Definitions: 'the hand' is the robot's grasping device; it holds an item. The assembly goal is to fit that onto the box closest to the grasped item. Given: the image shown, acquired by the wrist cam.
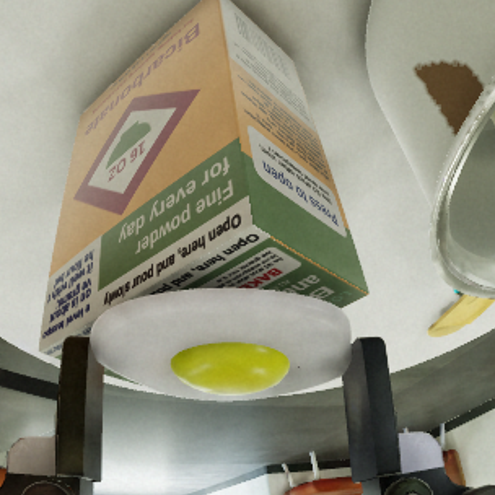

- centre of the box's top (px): (190, 333)
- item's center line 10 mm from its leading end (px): (229, 383)
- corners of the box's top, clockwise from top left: (34, 353), (254, 222), (371, 295), (155, 391)
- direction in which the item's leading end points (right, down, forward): [-0.03, -0.68, 0.73]
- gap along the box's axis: 8 mm
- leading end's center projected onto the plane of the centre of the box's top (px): (226, 323)
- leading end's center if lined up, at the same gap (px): (191, 359)
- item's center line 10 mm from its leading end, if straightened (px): (232, 383)
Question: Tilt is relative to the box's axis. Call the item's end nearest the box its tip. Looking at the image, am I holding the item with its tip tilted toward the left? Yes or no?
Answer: No
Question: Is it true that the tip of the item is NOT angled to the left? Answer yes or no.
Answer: yes
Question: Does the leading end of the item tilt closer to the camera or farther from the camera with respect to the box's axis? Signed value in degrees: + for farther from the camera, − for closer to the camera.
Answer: 0
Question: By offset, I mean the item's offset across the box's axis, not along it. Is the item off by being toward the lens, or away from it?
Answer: Toward the lens, 5 mm.
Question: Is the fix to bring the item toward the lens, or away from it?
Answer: Away from the lens, 5 mm.
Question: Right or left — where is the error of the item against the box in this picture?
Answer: Right
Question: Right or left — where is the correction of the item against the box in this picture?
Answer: Left
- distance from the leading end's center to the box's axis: 11 mm
